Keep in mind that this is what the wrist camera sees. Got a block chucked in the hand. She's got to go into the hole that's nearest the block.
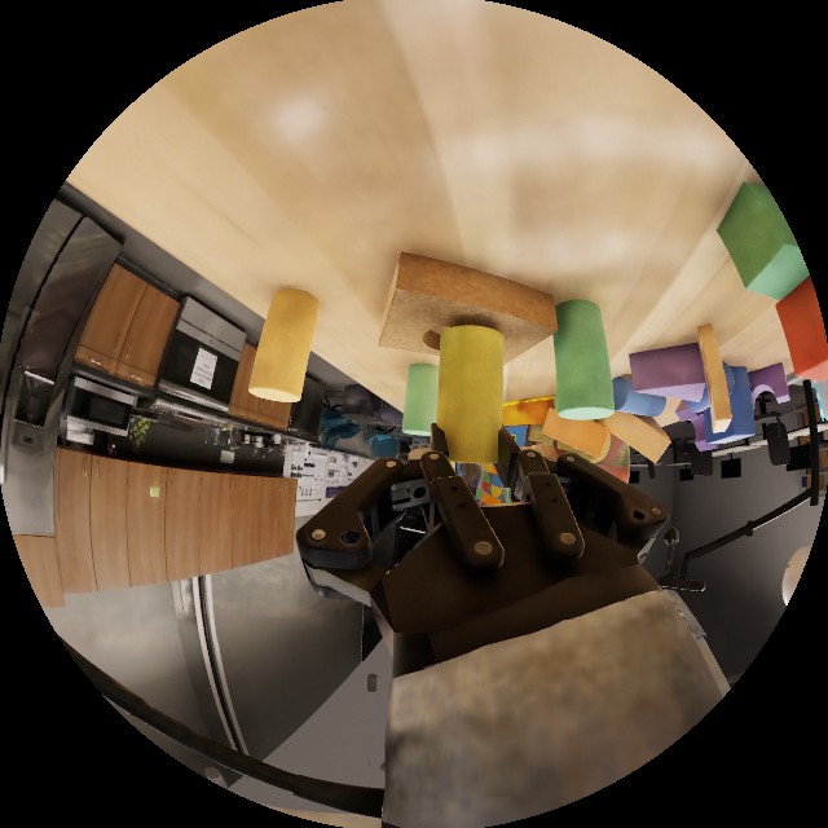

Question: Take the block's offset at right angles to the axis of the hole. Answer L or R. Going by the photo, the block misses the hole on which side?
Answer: R
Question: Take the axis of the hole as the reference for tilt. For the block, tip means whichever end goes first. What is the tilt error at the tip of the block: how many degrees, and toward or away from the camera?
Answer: 8° toward the camera
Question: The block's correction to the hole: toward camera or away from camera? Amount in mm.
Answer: Away from camera, 18.2 mm.
